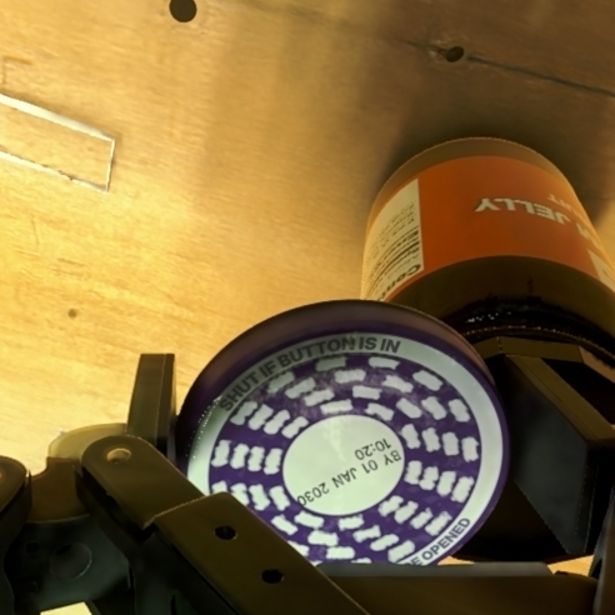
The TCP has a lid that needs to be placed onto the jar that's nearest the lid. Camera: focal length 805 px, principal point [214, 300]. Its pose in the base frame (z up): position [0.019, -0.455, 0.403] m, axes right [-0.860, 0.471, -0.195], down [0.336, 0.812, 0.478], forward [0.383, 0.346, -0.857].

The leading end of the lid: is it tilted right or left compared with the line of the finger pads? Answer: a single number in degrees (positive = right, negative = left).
0
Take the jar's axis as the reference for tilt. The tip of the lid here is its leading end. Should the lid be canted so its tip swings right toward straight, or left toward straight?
Right
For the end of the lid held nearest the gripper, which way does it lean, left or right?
right
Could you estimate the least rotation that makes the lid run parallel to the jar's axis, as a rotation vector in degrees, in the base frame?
[3, 14, 0]
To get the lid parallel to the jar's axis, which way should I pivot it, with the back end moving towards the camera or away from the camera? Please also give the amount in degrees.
away, 1°
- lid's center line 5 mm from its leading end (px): [341, 460]
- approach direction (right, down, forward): [0.19, -0.48, 0.86]
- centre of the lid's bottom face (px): [337, 445]
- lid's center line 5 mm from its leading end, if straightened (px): [335, 461]
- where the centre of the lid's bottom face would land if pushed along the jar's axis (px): [341, 405]
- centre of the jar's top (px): [513, 469]
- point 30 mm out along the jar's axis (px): [533, 574]
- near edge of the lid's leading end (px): [320, 300]
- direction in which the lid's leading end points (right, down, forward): [-0.04, -0.43, 0.90]
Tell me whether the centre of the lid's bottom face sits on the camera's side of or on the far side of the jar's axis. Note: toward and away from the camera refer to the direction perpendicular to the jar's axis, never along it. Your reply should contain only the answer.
camera's side
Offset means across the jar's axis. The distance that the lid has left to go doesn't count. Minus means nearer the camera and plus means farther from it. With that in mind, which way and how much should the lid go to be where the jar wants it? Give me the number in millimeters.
+18 mm
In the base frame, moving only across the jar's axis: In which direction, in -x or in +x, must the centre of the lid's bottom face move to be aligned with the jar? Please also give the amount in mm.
-x, 28 mm
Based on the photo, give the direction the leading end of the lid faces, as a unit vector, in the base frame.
[0.24, -0.06, -0.97]
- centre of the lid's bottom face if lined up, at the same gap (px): [521, 514]
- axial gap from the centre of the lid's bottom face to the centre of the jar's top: 14 mm
